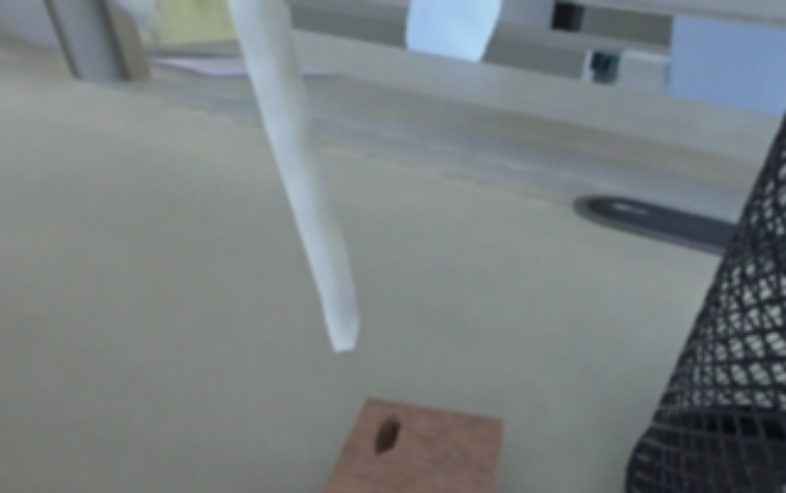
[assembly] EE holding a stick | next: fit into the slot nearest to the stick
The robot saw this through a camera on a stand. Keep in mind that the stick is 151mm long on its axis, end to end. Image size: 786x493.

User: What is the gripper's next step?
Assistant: Swing the stick's back end 10 degrees right, pivoting on its bottom. Move the stick 4.8 mm right. Then guide it straight in.

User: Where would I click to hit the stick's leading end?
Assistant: (351, 336)

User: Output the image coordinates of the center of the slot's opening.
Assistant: (387, 434)

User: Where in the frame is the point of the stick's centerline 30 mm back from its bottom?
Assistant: (270, 54)

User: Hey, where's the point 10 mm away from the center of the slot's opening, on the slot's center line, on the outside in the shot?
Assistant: (386, 385)

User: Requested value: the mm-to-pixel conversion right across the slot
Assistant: 5.8

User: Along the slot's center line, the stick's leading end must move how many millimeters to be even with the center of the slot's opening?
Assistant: 18.2 mm

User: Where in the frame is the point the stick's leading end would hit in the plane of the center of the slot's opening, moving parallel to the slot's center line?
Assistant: (359, 434)

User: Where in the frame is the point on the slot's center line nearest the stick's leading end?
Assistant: (385, 337)
